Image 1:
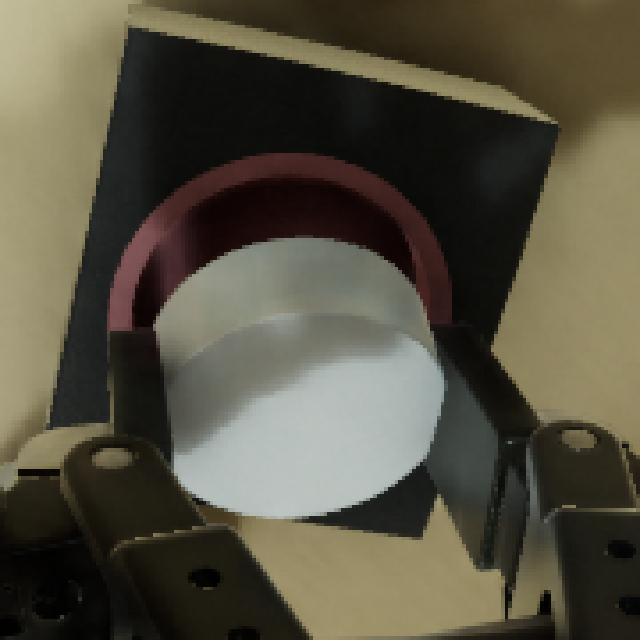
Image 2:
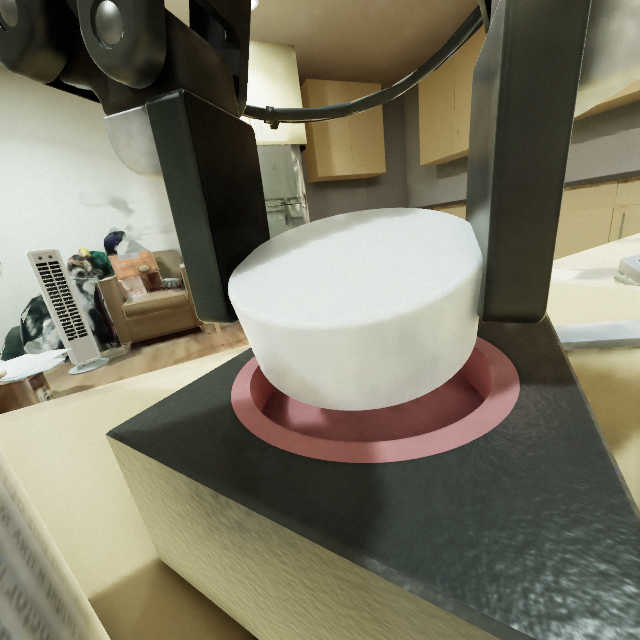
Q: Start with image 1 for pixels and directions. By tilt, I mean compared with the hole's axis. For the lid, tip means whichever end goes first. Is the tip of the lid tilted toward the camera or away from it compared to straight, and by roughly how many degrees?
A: Toward the camera, 18°

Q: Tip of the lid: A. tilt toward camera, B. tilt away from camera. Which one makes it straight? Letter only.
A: B
